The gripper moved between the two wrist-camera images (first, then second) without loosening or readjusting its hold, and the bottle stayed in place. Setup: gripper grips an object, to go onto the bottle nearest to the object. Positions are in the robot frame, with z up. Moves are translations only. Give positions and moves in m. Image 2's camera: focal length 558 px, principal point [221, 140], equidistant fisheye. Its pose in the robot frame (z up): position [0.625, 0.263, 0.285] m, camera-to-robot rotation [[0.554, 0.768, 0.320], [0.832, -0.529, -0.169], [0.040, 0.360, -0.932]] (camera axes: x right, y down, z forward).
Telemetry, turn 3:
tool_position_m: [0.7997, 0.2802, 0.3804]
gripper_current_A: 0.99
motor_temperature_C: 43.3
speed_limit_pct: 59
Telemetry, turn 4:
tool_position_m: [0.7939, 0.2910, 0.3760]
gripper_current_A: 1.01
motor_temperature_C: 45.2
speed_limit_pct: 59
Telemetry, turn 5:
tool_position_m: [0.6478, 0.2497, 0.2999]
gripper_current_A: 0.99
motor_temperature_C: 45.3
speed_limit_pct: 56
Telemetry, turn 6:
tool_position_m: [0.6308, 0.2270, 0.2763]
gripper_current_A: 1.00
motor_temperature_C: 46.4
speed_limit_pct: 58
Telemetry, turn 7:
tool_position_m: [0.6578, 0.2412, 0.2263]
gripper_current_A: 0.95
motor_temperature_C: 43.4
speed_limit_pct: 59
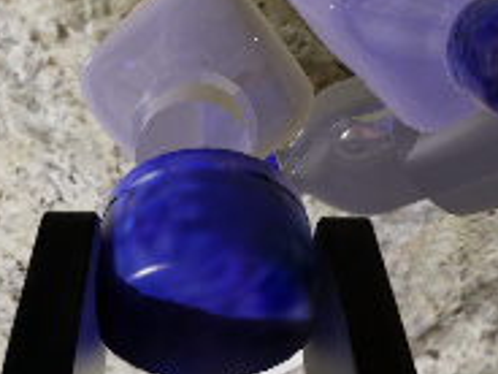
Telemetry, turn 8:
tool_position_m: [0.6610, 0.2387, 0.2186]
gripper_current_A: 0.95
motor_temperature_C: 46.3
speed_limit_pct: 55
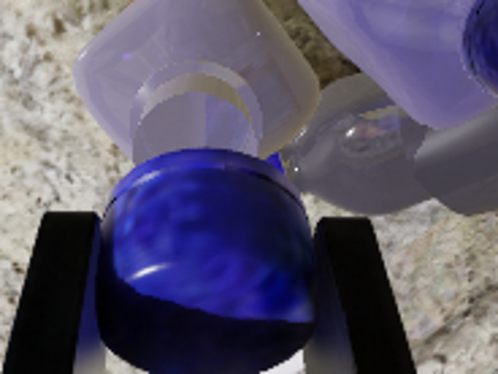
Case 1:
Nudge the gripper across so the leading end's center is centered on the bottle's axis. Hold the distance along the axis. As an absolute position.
[0.6616, 0.2363, 0.2186]
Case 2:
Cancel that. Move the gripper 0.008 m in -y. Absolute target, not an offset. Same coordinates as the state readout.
[0.6610, 0.2307, 0.2186]
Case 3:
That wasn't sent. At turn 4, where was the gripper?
[0.7939, 0.2910, 0.3760]
